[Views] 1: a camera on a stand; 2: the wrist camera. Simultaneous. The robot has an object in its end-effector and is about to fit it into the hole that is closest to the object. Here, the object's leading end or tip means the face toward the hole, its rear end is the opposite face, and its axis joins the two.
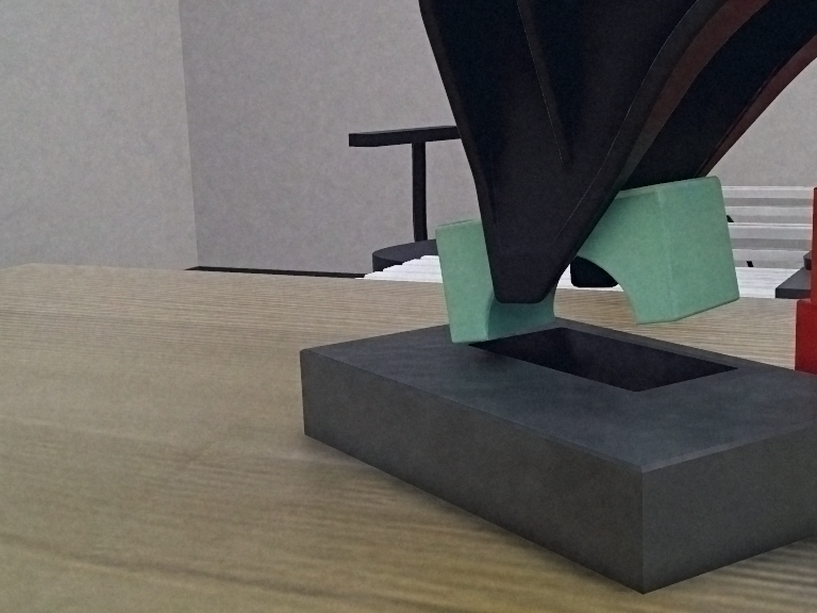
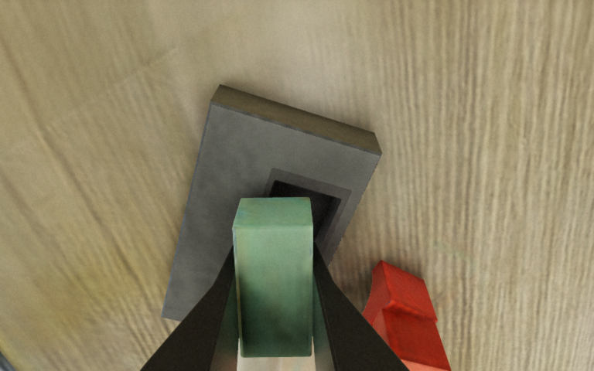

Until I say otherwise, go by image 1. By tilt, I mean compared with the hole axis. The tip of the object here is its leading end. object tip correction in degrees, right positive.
-9

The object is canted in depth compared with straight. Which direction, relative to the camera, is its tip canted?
Toward the camera

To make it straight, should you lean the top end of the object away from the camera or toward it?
toward

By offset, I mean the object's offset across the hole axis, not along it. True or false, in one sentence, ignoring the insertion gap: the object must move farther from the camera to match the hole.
True, it must move farther from the camera.

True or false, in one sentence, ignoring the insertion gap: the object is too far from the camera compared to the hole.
False, it is not too far from the camera.

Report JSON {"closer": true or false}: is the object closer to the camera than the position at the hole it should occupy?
{"closer": true}
